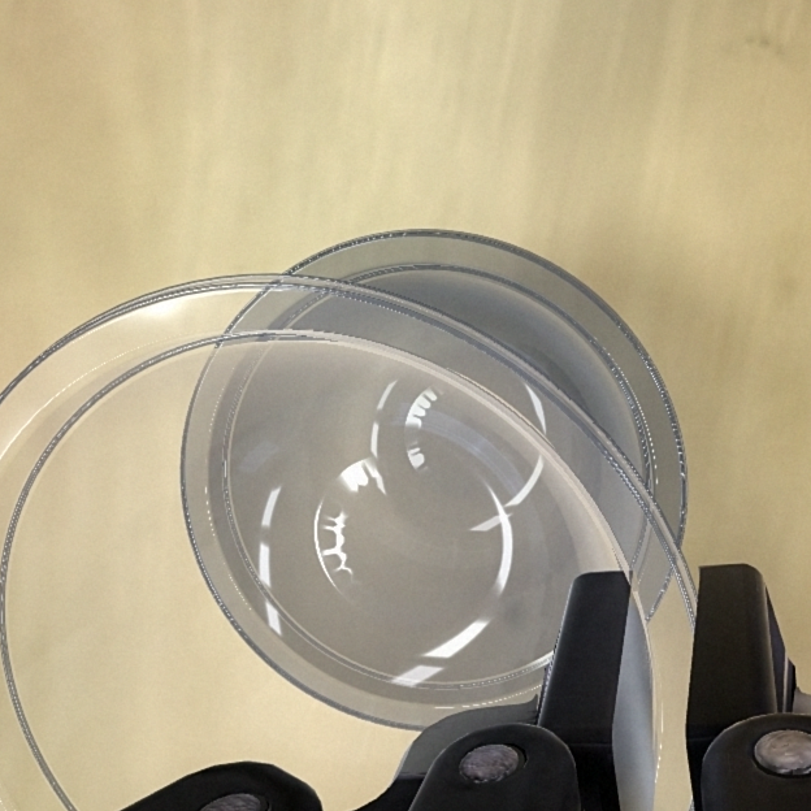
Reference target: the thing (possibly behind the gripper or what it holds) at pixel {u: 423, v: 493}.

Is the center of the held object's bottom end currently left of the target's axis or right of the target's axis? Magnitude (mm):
right, 0.8 mm
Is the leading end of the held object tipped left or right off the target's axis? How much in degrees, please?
right, 3°
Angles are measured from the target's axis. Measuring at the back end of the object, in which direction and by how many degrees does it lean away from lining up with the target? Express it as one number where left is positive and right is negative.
+3°
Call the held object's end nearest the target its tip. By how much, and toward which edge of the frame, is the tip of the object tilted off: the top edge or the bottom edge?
3° toward the top edge
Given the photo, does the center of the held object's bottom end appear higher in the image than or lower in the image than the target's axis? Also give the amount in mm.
lower, 2.6 mm
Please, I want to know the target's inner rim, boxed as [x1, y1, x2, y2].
[206, 263, 654, 704]
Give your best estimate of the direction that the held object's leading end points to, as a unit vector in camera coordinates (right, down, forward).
[0.19, -0.21, 0.96]
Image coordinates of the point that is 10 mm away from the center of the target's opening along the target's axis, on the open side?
[412, 506]
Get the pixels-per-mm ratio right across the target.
5.2
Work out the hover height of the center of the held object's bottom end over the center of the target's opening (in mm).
21.4 mm
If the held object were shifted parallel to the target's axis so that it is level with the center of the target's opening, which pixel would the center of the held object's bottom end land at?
[427, 506]
